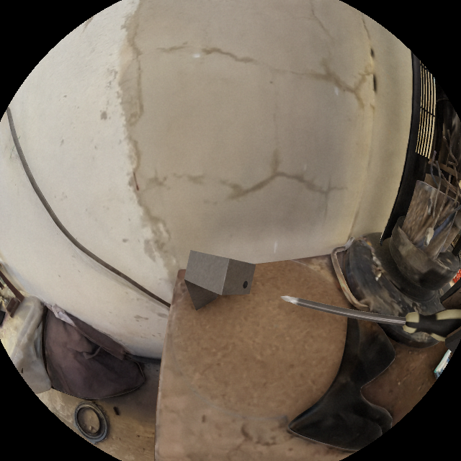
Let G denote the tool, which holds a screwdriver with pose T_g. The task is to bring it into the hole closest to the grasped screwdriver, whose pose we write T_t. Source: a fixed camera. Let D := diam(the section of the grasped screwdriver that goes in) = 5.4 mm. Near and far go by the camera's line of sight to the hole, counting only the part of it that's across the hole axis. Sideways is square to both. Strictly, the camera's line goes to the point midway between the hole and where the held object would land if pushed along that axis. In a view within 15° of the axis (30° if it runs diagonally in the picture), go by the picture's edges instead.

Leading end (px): (280, 296)
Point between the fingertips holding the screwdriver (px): (450, 326)
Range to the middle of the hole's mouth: 14.7 cm
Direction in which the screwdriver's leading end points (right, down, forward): [-0.75, -0.08, 0.66]
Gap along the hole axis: 32.6 mm
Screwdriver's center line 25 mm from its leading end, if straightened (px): (313, 304)
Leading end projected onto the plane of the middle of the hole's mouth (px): (245, 287)
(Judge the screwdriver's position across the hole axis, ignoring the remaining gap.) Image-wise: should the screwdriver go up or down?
Up
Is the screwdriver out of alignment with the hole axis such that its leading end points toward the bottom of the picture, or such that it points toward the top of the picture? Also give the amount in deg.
1° up
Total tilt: 2°
